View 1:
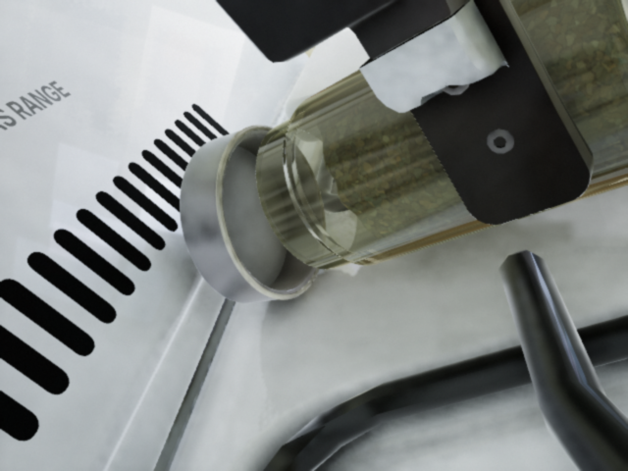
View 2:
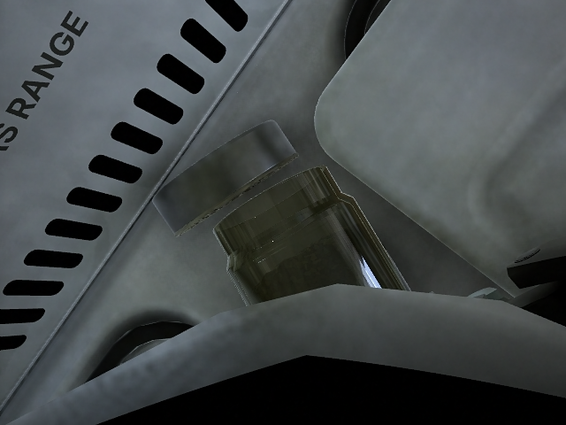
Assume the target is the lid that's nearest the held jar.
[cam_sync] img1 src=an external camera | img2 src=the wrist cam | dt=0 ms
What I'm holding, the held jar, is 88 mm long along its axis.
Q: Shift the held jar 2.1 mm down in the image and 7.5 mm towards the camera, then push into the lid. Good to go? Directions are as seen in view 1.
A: Not yet. Tilt the held jar's rear end 8° down in the image and 6° away from the camera, pivoting on its leading end. Then make that move, and push it straight in.
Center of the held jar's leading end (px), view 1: (311, 195)
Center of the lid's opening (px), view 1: (277, 211)
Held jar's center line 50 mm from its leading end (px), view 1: (482, 121)
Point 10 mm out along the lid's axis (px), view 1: (309, 204)
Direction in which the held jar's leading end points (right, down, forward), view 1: [-0.73, 0.28, 0.62]
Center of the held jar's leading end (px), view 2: (269, 198)
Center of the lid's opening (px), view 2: (237, 196)
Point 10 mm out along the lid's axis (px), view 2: (255, 222)
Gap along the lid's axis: 6.4 mm
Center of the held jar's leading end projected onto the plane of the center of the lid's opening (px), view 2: (258, 181)
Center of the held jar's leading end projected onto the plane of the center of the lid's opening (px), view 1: (291, 199)
